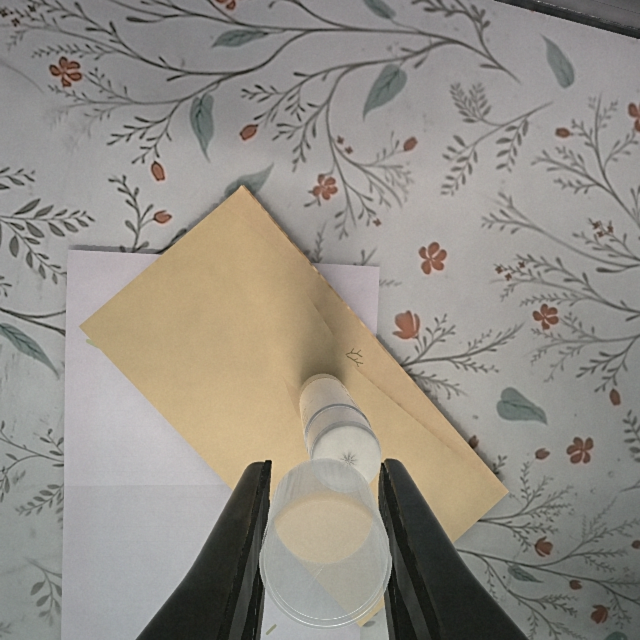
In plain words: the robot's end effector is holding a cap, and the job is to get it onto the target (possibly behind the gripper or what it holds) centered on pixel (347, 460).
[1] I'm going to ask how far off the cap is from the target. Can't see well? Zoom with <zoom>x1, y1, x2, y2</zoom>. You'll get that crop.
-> <zoom>170, 400, 410, 640</zoom>
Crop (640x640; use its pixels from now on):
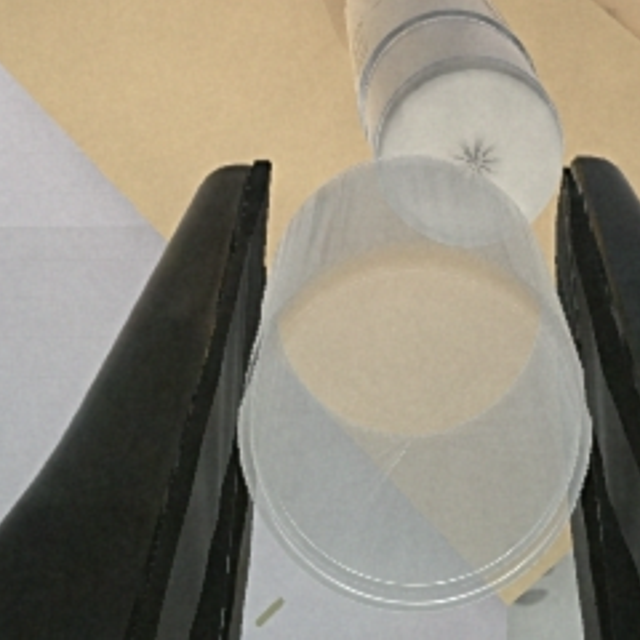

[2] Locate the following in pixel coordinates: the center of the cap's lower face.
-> (408, 297)

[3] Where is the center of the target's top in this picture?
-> (474, 162)

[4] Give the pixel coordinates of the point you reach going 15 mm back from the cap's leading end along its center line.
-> (412, 369)

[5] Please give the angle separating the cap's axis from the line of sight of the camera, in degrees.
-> 20.5 deg

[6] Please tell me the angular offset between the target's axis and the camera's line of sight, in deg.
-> 22.1 deg

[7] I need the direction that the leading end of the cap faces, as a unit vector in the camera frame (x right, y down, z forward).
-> [-0.01, 0.06, 1.00]

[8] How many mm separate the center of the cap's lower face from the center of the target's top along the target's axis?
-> 30 mm

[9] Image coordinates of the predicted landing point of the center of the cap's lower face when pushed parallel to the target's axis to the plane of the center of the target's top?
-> (386, 174)

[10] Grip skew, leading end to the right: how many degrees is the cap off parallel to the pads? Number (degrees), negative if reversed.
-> -0.1

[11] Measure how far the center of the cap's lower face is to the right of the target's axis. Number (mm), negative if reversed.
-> -10

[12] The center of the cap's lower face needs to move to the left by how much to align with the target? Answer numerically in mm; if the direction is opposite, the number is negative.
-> -10

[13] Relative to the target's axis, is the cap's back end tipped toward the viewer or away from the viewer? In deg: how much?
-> toward, 6.8 deg

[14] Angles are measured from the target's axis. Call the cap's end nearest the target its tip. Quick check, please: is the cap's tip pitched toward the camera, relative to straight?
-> No

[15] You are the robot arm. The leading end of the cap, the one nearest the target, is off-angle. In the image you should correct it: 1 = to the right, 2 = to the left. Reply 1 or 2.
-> 2
